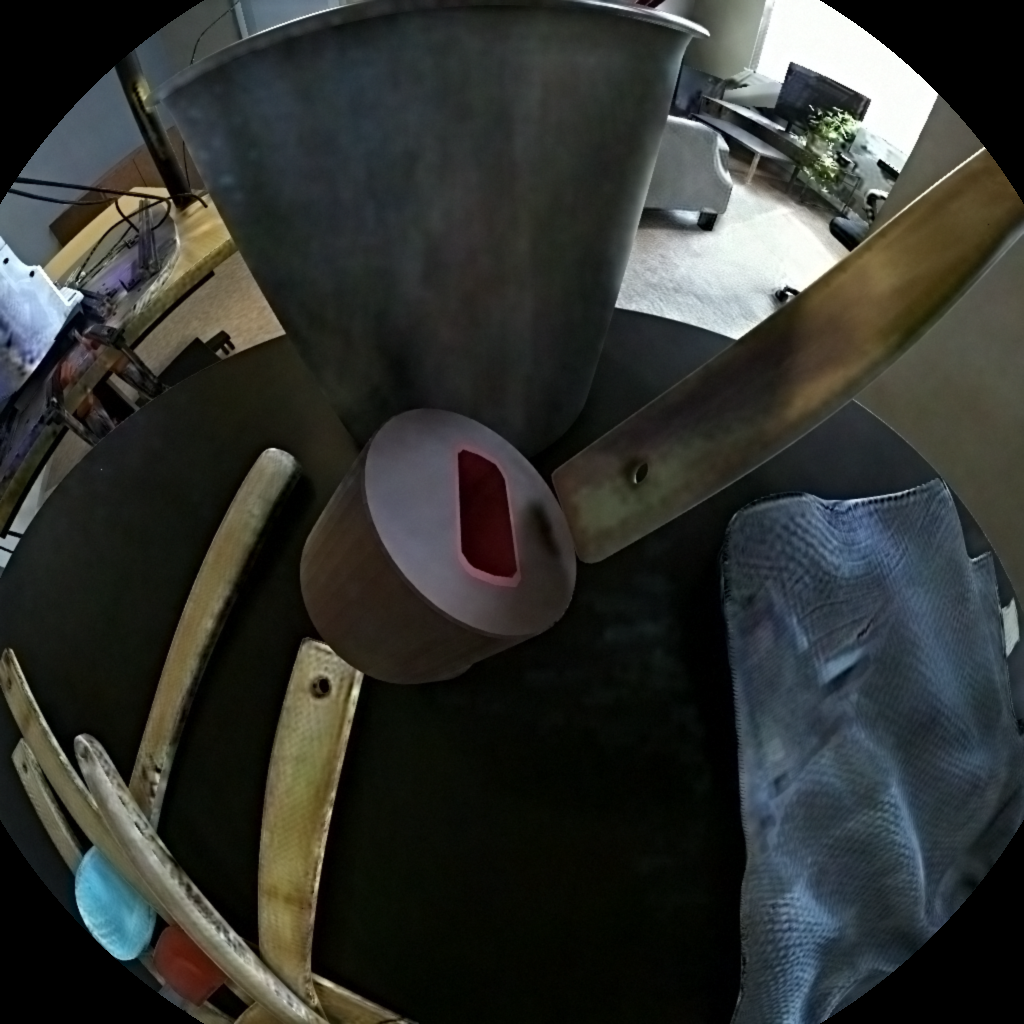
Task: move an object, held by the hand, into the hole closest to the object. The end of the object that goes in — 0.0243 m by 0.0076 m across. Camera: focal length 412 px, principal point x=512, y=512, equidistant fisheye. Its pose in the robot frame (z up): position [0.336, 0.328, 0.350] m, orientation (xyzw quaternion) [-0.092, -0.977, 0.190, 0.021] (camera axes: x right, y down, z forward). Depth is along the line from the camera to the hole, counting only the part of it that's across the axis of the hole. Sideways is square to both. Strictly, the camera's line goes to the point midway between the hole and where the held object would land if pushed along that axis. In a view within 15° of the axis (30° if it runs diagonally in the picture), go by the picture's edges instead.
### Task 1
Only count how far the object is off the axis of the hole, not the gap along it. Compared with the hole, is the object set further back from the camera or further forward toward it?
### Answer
Further back
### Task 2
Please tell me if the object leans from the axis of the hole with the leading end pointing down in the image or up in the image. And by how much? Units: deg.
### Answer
0°
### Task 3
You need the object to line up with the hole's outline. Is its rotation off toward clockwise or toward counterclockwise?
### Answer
It's off toward counterclockwise.
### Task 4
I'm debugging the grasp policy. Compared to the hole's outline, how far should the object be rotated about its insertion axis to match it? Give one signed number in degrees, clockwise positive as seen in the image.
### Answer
10°
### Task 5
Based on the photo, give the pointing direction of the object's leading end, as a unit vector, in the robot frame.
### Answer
[0.67, 0.12, -0.73]
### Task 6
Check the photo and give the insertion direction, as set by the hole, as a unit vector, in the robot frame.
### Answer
[0.67, 0.13, -0.73]
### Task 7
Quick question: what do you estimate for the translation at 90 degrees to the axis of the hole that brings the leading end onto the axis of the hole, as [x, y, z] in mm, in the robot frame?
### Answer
[14.9, -2.5, 13.3]
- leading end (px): x=570, y=519
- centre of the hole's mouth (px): x=485, y=509
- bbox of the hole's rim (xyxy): [458, 450, 516, 577]
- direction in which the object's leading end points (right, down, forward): [-0.64, 0.50, 0.58]
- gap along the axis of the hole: 5.2 mm
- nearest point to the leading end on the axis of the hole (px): x=501, y=495
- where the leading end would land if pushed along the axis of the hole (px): x=554, y=529
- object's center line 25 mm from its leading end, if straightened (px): x=658, y=456
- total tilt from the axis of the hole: 0°
